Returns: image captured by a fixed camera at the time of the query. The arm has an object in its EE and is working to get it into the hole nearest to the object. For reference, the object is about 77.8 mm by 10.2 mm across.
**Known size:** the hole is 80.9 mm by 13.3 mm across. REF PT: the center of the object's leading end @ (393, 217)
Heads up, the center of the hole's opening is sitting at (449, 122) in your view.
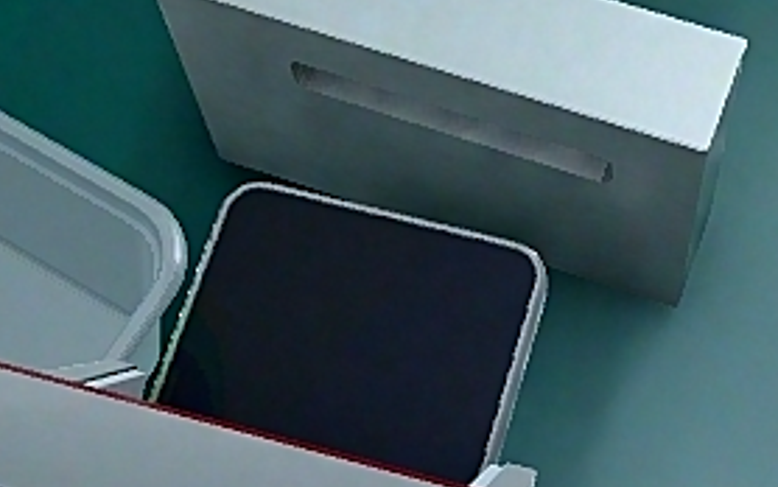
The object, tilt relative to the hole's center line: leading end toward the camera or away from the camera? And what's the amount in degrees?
Away, 4°
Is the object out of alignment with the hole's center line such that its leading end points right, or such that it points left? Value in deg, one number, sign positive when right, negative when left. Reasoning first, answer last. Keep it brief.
Leading end at (393, 217)
50 mm back along its center line: (327, 414)
If it were straight, that would be at (311, 412)
The difference has a component of 15.4 px right
At about 4.53 px/mm, that's 15.4 / 4.53 = 3.4 mm
Its tail end leans asin(3.4 / 50) = 4° that way, so its leading end points left
Answer: -4
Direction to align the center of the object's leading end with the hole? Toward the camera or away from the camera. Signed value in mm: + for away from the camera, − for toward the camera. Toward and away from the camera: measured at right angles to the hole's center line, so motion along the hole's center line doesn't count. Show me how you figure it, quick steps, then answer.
Leading end at (393, 217), hole at (449, 122)
Gap along the axis ≈ 28.0 mm
Pushed straight in, it lands at (436, 114)
Its miss has a component of 2.3 px toward the camera
Scale that way ≈ 1.7 px/mm
Offset = 2.3 / 1.7 = 1.4 mm
Answer: 1.4
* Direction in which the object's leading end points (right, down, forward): [0.28, -0.88, 0.38]
